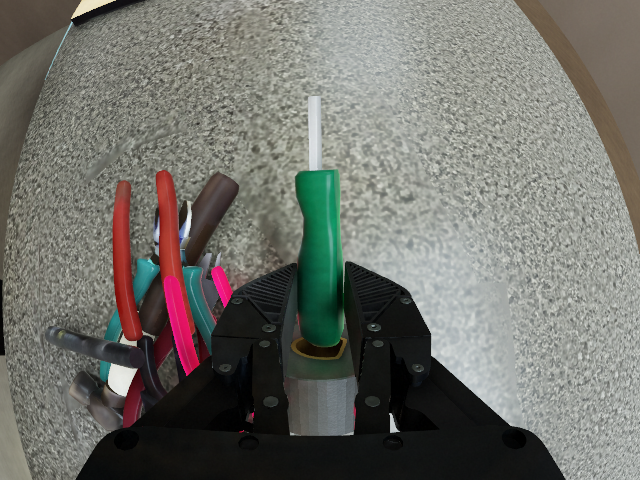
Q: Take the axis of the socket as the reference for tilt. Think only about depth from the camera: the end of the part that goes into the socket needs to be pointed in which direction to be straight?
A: Toward the camera

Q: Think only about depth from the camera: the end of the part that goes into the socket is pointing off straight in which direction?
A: Away from the camera

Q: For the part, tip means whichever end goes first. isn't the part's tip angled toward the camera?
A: no

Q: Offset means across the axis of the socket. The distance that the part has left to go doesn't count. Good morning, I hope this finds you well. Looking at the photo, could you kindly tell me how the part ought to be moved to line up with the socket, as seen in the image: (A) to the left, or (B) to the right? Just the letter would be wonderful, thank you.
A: A

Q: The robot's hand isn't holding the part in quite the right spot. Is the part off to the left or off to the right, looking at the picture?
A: It's off to the right.

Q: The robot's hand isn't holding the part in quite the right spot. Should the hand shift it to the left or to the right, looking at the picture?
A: It should shift it to the left.

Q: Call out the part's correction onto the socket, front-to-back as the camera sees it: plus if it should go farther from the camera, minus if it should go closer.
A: +4 mm
